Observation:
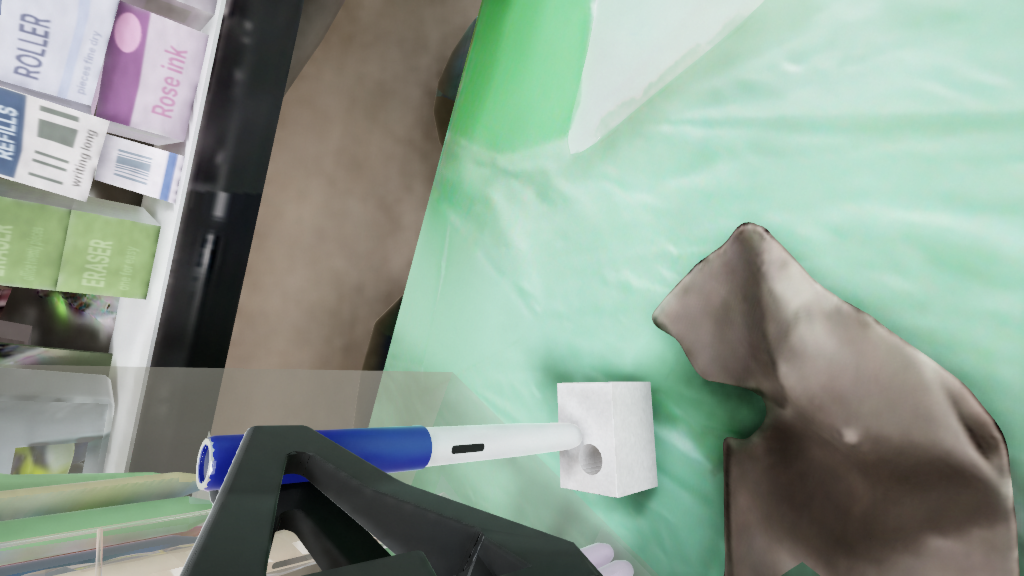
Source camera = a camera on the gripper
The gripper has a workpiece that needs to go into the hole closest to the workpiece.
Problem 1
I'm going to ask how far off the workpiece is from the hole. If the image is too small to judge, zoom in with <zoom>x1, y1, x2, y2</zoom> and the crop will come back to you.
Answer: <zoom>490, 360, 620, 490</zoom>
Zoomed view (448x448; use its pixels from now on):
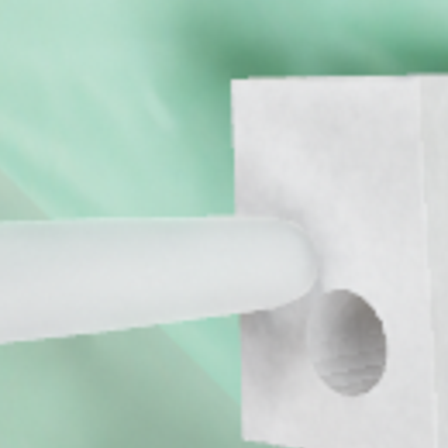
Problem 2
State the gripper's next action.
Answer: Swing the workpiece's back end 2 deg farther from the camera, pivoting on its leading end. Move the workpiece 10.3 mm down in the image and 4.4 mm closer to the camera. Then push it straight in.
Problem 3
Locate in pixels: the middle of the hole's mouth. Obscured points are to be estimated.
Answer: (345, 342)
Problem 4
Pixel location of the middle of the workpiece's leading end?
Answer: (294, 259)
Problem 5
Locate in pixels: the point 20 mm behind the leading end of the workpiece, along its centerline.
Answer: (189, 267)
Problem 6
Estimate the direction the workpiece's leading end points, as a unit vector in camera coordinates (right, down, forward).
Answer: [0.70, 0.17, 0.70]
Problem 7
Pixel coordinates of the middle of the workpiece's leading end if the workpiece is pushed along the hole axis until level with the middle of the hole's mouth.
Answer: (301, 258)
